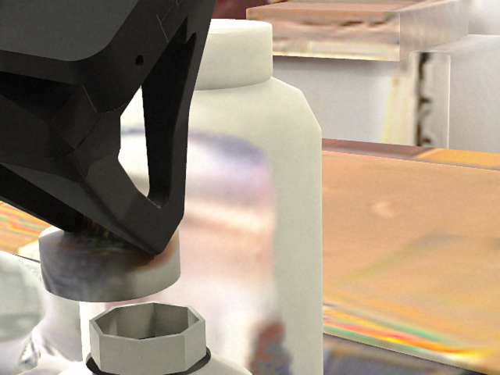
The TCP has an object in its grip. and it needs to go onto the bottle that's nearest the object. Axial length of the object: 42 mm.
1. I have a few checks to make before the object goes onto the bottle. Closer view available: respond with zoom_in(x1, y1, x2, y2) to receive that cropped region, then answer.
zoom_in(0, 85, 290, 375)
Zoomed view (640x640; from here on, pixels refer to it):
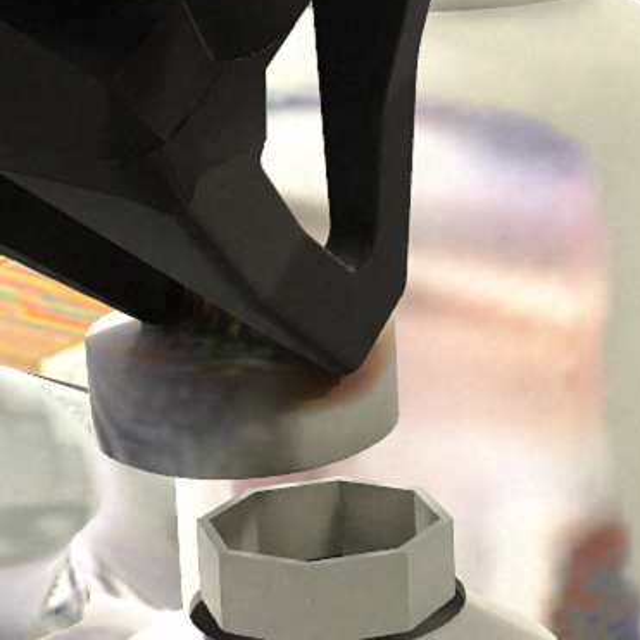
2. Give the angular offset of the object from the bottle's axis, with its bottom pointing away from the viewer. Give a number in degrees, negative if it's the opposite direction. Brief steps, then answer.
Bottom at [247, 427]
10 mm back along its center line: [242, 350]
If it were straight, that would be at [243, 349]
The difference has a component of 0.7 px toward the viewer
At about 2.37 px/mm, that's 0.7 / 2.37 = 0.3 mm
Its upper end leans asin(0.3 / 10) = 2° that way, so its bottom points away from the viewer
=> 2
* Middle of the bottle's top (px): [324, 518]
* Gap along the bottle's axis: 12.3 mm
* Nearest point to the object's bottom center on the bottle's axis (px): [320, 423]
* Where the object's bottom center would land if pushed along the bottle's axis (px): [251, 522]
